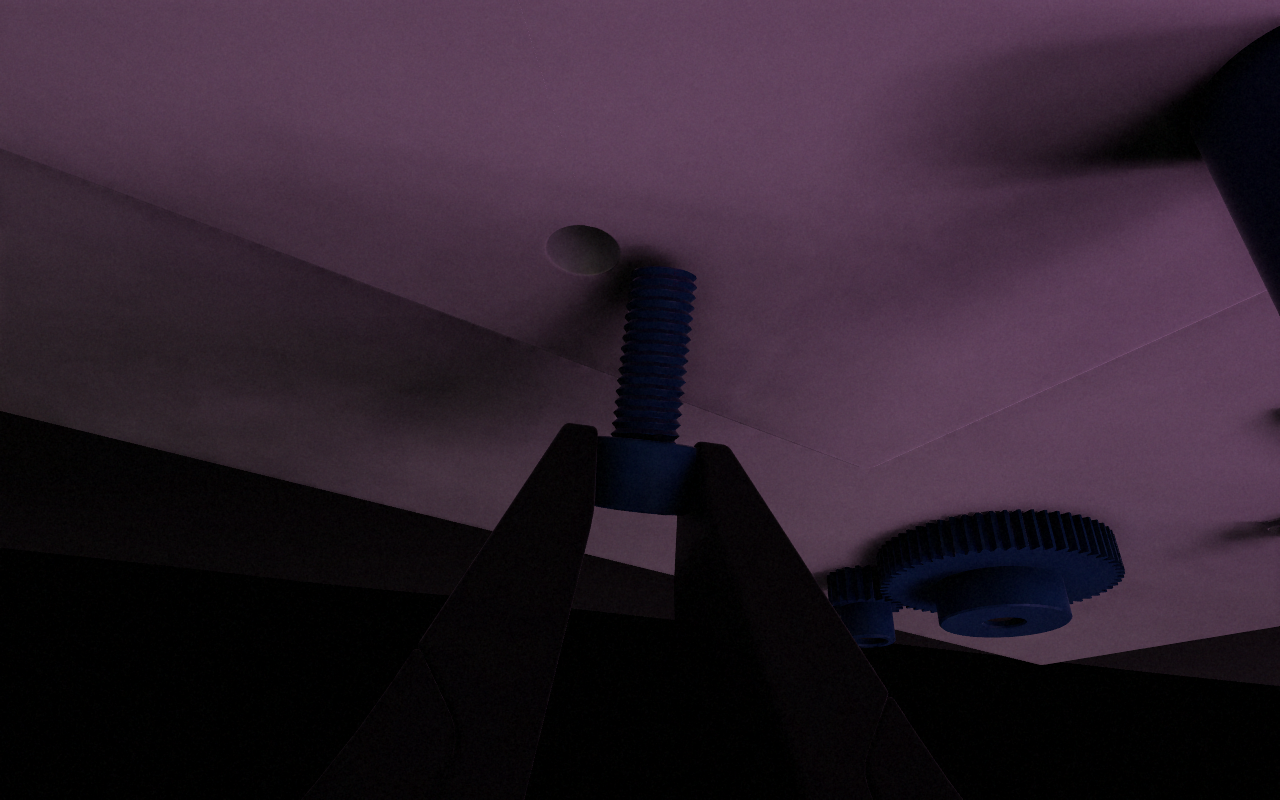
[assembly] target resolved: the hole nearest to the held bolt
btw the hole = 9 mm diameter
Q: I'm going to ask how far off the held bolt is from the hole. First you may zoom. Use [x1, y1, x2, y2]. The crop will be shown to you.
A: [460, 140, 890, 570]
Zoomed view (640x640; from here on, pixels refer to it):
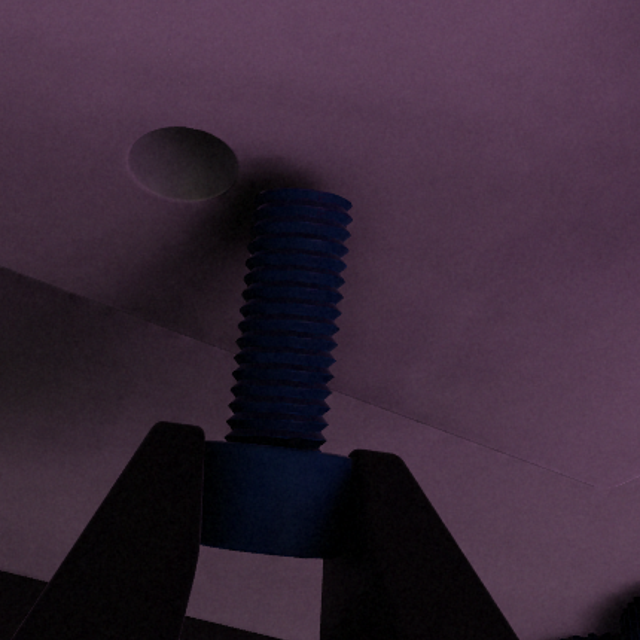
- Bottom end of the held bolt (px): (303, 201)
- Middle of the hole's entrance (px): (183, 166)
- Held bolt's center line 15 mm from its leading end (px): (283, 383)
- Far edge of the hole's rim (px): (183, 201)
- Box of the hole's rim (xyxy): [129, 128, 236, 202]
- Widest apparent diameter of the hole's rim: 108 px
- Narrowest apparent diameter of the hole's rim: 73 px
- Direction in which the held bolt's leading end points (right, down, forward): [0.11, -0.99, 0.08]
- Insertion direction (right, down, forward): [0.04, -0.86, 0.51]
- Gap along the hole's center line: 3.2 mm
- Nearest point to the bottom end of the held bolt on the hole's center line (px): (179, 196)
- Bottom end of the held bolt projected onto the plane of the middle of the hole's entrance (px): (304, 171)
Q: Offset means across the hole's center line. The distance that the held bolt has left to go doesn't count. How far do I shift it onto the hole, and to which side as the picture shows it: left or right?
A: 10.1 mm to the left
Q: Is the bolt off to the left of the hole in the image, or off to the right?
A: It's off to the right.
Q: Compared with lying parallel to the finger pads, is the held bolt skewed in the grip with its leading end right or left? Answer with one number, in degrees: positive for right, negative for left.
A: -1
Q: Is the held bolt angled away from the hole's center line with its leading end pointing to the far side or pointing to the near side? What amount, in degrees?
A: Near side, 26 degrees
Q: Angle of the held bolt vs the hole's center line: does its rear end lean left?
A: Yes
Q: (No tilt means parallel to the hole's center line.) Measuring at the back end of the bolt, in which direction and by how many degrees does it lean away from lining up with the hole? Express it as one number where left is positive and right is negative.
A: +3°
